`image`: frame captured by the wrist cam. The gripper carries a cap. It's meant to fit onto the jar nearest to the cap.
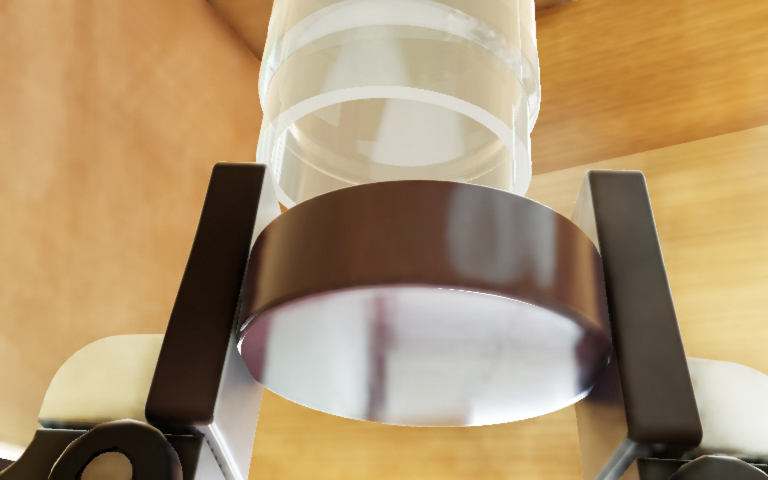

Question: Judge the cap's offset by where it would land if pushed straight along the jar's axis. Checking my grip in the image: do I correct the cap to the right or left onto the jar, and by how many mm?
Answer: Left, 4.7 mm
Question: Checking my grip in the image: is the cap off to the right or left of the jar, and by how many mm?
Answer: Right, 4.7 mm
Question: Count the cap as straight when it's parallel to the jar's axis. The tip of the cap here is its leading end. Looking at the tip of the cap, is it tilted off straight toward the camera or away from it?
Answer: Away
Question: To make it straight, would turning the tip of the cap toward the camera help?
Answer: Yes
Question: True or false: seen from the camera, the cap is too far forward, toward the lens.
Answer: True
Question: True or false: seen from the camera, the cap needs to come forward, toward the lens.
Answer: False
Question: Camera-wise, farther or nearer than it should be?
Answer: Nearer
